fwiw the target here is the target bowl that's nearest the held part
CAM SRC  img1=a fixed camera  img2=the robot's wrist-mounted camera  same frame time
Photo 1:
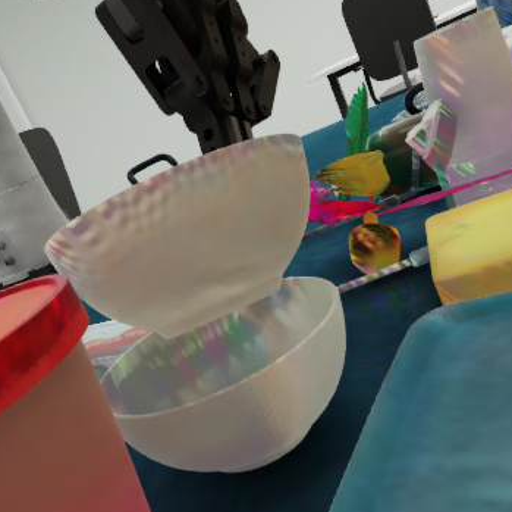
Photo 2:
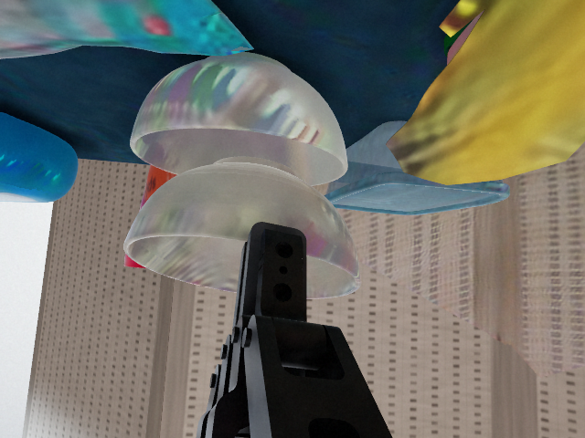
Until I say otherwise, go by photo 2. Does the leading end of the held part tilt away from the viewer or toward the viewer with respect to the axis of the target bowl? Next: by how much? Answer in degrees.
14.7 deg away

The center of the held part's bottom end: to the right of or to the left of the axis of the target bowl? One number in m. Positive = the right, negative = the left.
+0.0106

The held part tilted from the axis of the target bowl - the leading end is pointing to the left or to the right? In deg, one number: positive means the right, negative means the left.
+6.7

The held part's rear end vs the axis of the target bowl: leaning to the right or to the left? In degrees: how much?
6.7 deg left
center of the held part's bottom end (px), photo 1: (223, 315)
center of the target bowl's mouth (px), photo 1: (211, 339)
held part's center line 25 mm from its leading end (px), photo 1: (200, 264)
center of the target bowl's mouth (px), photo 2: (242, 164)
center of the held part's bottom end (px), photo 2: (259, 181)
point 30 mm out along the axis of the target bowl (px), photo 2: (239, 215)
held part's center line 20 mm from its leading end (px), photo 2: (253, 212)
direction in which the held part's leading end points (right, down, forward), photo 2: [0.14, -0.92, 0.38]
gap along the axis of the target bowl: 0.0094 m
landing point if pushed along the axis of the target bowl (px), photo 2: (260, 165)
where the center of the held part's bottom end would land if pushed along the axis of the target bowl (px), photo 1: (232, 332)
